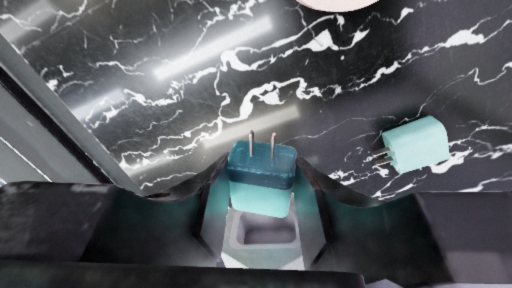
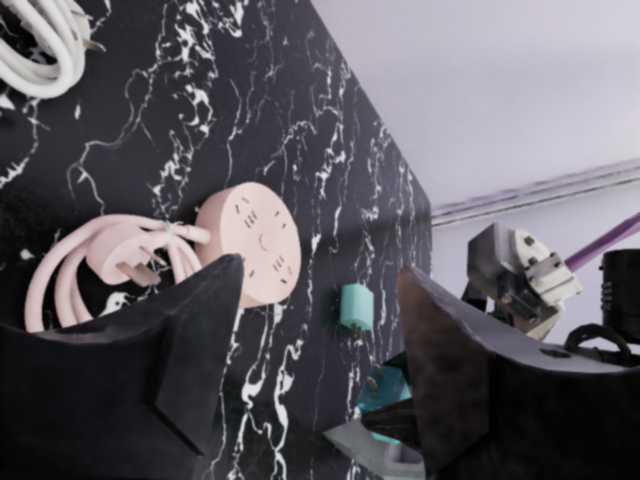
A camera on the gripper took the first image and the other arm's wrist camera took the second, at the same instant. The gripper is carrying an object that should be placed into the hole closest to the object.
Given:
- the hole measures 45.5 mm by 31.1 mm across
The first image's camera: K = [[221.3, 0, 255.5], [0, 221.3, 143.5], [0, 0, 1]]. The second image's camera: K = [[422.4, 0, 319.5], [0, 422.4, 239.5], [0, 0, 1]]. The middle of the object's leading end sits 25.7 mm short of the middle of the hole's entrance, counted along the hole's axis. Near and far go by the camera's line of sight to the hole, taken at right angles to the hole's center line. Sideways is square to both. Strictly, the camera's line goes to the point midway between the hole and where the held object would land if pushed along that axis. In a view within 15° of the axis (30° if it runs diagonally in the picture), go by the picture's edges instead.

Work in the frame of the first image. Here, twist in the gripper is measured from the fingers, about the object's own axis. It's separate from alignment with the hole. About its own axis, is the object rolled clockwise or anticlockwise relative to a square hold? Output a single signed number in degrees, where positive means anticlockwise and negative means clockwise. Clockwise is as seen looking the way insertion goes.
-10
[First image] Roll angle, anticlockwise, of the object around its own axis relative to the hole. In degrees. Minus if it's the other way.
-9
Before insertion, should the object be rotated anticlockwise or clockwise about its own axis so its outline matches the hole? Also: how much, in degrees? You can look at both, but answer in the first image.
9° anticlockwise
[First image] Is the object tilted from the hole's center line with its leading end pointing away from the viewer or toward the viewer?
away
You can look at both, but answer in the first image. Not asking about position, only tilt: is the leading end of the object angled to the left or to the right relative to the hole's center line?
left
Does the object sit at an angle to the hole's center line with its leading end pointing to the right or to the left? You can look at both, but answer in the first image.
left
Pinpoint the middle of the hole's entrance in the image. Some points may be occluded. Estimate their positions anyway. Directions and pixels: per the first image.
(266,225)
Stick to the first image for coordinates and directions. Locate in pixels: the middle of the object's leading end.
(261,200)
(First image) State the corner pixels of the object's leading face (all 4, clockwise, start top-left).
(240,184), (289,192), (286,220), (231,210)
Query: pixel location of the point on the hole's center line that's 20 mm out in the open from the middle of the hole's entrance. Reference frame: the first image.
(262,208)
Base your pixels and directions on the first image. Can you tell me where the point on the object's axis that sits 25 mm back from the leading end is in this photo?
(261,177)
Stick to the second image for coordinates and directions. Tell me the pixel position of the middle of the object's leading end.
(394,421)
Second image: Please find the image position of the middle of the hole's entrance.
(408,435)
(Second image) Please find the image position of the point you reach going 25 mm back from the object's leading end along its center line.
(385,401)
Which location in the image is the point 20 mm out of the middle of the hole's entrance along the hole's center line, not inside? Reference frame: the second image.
(399,424)
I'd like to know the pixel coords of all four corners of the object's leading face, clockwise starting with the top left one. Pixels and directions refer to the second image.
(388,399), (414,404), (400,446), (372,438)
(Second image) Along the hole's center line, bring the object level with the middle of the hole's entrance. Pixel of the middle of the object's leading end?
(405,435)
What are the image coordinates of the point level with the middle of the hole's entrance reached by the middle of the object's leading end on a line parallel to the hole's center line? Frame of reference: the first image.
(266,223)
